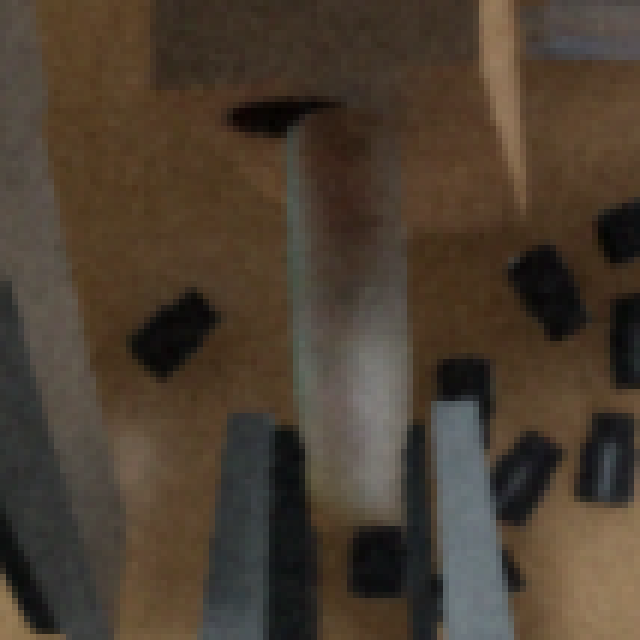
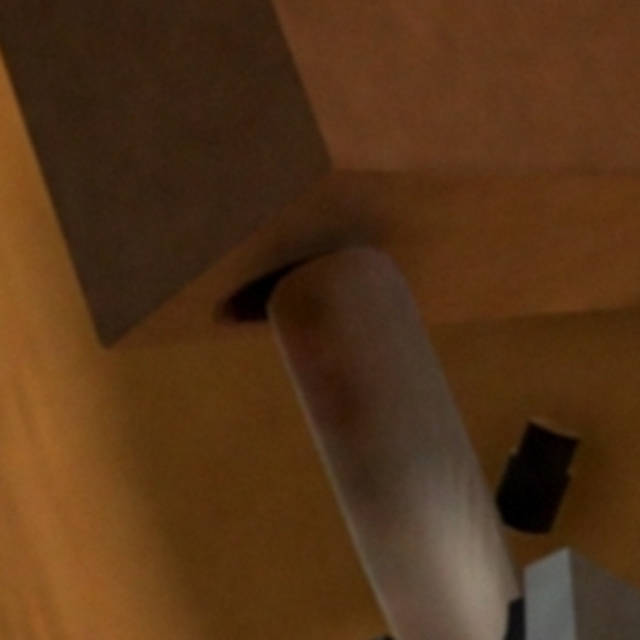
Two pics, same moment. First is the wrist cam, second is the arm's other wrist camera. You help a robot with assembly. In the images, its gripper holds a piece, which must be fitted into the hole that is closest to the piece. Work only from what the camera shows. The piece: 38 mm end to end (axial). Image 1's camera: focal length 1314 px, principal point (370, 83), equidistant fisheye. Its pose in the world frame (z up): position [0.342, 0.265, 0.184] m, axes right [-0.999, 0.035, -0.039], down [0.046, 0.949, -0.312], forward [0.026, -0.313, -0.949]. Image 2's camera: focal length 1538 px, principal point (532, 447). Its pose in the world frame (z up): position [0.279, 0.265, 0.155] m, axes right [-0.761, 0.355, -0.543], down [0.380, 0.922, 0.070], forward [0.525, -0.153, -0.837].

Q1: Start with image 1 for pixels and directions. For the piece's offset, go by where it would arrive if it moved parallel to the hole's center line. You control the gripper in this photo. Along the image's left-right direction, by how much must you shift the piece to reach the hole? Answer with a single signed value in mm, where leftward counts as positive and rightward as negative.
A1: +5.0 mm

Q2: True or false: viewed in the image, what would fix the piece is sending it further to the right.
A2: False

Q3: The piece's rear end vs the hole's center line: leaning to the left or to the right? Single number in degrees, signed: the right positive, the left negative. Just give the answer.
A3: 0

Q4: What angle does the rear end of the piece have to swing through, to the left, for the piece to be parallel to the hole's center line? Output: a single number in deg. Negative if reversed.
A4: 0

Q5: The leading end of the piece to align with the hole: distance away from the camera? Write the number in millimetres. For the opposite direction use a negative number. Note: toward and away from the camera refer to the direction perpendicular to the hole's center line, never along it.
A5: 2.8

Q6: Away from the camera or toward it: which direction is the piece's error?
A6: Toward the camera.
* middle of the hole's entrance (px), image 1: (290, 118)
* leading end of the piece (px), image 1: (341, 119)
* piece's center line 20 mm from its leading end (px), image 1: (350, 329)
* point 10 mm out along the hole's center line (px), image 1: (291, 219)
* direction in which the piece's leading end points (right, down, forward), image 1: [-0.04, -0.96, 0.29]
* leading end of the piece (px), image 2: (326, 271)
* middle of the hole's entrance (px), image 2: (296, 289)
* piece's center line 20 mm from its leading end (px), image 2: (420, 512)
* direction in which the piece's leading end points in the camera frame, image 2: [-0.37, -0.92, 0.14]
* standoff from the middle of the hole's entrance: 1.0 mm
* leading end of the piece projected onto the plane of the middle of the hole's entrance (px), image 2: (321, 259)
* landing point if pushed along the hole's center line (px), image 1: (341, 108)
